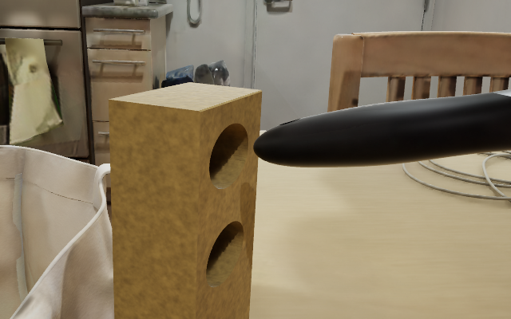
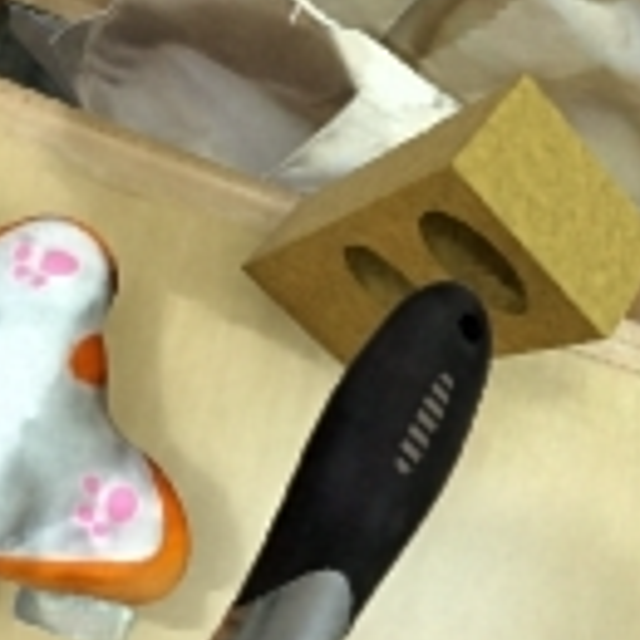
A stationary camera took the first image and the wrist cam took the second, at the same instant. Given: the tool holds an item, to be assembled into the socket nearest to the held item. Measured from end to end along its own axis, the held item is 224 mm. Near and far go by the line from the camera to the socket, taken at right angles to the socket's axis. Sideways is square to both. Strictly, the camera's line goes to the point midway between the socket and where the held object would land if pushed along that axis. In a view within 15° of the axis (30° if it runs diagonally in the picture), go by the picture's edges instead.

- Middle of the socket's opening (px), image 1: [230, 155]
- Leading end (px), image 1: [254, 147]
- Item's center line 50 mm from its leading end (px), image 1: [401, 131]
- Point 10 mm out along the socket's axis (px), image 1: [256, 159]
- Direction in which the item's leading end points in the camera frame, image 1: [-0.92, 0.09, 0.38]
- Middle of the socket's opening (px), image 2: [473, 265]
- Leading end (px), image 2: [469, 293]
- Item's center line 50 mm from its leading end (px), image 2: [377, 466]
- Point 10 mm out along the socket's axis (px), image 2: [451, 295]
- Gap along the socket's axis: 8 mm
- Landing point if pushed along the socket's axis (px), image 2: [488, 267]
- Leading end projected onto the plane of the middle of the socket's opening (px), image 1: [232, 144]
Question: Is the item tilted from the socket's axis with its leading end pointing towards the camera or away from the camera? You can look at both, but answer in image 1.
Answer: Away
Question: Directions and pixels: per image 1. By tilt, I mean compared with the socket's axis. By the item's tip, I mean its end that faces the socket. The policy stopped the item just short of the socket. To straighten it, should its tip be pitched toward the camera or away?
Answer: Its tip should be pitched toward the camera.
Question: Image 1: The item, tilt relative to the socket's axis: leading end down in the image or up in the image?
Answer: Down
